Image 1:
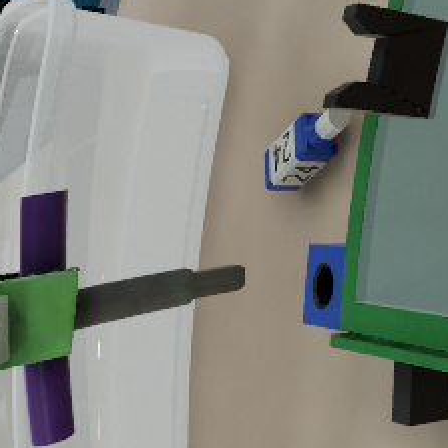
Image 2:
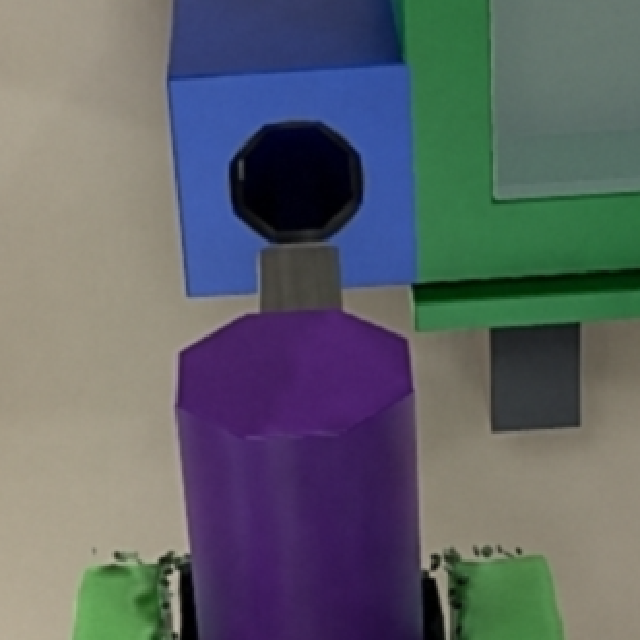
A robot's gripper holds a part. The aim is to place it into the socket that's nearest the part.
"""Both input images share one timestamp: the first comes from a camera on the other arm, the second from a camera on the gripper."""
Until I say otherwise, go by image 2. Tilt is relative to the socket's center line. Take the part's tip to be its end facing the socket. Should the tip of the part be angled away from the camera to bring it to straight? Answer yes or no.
yes
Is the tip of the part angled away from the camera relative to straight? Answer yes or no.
no
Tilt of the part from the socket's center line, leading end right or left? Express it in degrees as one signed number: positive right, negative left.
0
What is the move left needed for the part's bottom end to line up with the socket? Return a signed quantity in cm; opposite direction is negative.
0.0
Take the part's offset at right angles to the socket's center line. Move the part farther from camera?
Yes
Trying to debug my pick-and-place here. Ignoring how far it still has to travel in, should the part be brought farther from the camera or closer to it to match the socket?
Farther
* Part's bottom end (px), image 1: (241, 276)
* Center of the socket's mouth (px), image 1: (323, 286)
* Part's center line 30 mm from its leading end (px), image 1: (164, 290)
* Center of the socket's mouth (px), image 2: (296, 183)
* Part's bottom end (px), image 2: (299, 268)
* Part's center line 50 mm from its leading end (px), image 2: (312, 567)
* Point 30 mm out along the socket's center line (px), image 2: (303, 295)
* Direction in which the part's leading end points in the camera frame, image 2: [-0.01, -0.52, 0.86]
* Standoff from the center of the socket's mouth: 3.5 cm
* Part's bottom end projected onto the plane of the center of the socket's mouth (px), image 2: (291, 141)
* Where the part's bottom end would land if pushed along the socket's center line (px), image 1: (324, 270)
